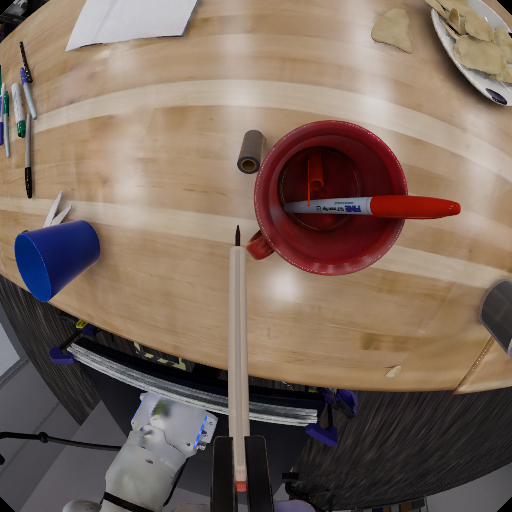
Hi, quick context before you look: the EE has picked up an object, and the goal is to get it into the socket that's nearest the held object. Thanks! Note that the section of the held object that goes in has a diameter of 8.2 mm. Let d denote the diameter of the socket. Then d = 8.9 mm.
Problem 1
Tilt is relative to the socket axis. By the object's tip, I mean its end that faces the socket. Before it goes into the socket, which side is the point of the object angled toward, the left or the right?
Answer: It's angled toward the left.
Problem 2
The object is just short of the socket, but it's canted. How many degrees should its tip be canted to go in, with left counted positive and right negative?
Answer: -7°
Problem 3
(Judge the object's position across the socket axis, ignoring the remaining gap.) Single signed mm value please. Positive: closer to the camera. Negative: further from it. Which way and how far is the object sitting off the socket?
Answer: 2.0
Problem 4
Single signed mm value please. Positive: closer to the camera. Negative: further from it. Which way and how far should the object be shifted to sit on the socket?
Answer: -2.0
